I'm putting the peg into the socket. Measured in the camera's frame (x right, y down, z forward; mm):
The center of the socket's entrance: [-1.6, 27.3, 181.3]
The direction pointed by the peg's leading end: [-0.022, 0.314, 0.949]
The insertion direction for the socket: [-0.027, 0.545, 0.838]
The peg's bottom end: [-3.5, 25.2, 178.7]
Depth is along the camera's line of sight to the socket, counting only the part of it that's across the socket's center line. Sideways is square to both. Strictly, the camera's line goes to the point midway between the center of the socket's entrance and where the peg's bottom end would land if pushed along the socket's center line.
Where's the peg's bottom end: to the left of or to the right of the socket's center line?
left
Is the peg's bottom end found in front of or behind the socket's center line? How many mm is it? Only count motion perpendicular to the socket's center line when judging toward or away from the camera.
0 mm
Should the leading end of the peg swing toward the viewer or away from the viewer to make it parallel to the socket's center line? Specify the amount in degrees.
toward, 15°
